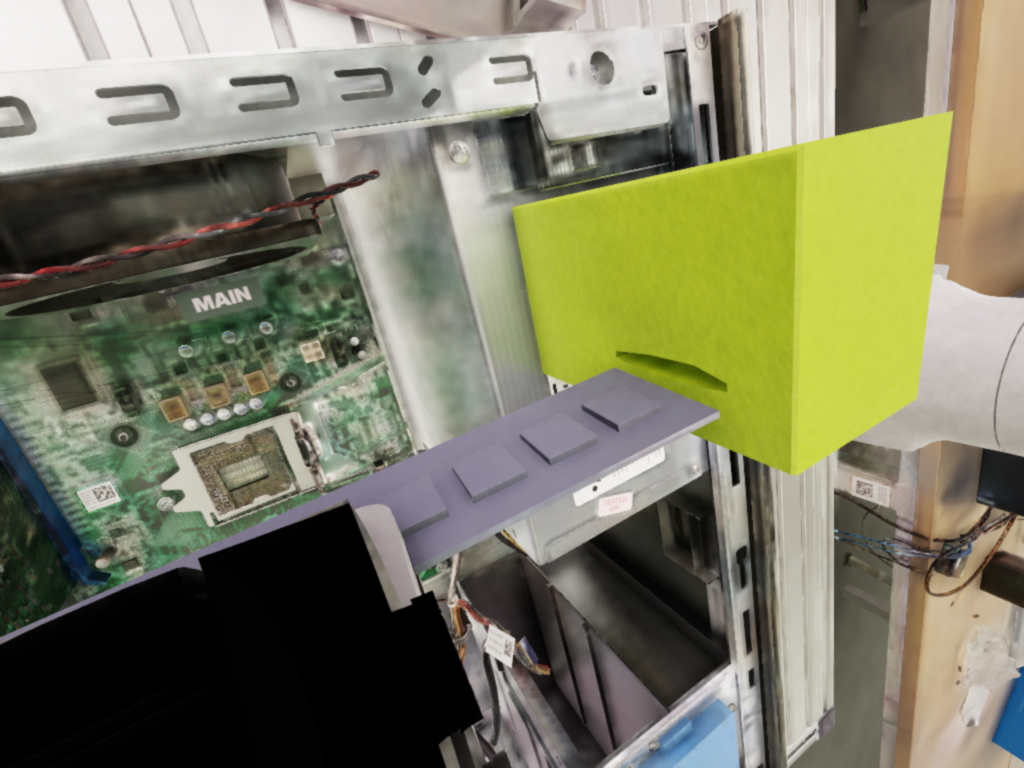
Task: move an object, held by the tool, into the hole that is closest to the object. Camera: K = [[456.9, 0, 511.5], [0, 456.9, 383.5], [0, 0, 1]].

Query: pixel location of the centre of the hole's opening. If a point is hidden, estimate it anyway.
(664, 367)

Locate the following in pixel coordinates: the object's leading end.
(659, 388)

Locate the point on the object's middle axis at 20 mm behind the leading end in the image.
(573, 429)

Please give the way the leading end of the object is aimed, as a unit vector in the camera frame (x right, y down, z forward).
[0.89, -0.37, 0.28]

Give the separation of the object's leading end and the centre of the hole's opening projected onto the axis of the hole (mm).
6

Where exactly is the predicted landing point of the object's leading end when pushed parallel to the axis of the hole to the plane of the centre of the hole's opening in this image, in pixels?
(680, 379)

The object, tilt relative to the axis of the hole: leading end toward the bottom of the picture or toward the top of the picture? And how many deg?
1° up

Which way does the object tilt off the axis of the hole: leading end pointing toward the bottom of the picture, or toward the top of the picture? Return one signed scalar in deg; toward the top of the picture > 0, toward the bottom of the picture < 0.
1

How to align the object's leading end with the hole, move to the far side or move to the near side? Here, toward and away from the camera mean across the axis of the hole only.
Far side

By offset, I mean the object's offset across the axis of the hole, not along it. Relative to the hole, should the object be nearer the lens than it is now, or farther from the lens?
Farther

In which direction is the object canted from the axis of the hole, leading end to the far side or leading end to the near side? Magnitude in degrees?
6° to the near side

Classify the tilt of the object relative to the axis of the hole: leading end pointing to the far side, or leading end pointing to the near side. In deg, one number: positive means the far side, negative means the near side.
-6
